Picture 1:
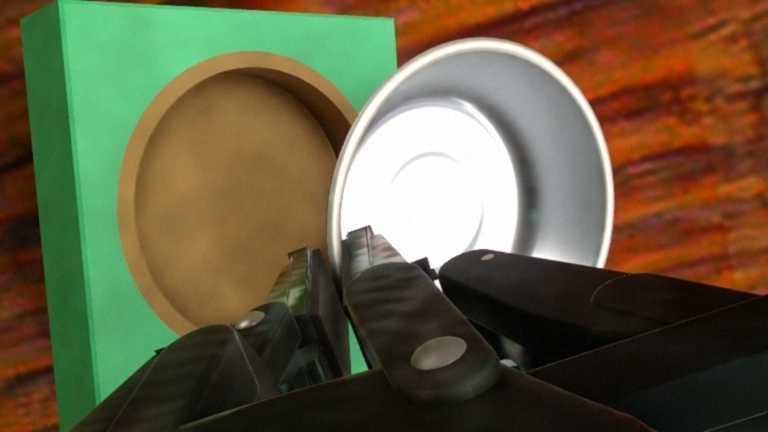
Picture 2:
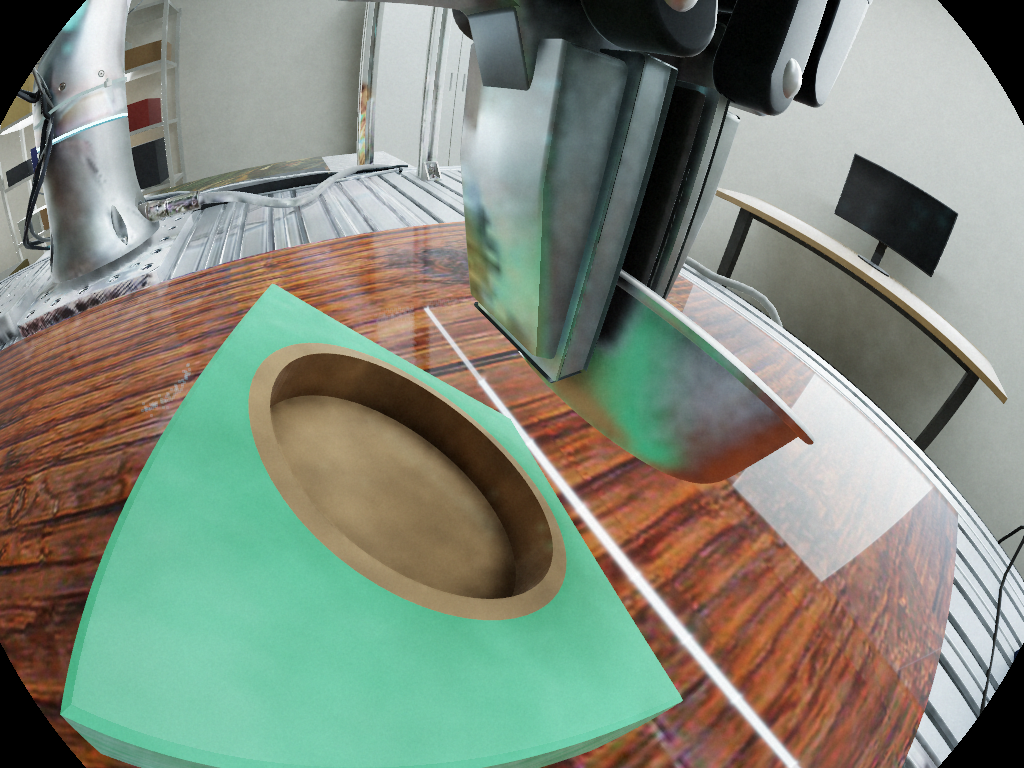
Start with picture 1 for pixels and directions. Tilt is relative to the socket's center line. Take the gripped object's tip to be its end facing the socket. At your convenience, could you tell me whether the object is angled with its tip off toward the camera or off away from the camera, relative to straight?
Away
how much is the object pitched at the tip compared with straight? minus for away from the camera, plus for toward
-8°
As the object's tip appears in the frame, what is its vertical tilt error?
Tip tilted up
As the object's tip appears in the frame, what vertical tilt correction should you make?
Tip tilted down
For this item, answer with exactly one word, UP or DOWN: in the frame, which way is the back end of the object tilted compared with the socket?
DOWN
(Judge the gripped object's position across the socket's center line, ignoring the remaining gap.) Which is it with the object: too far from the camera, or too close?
Too far from the camera, 25.5 mm.
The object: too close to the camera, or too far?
Too far
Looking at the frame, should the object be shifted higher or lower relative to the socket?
Higher
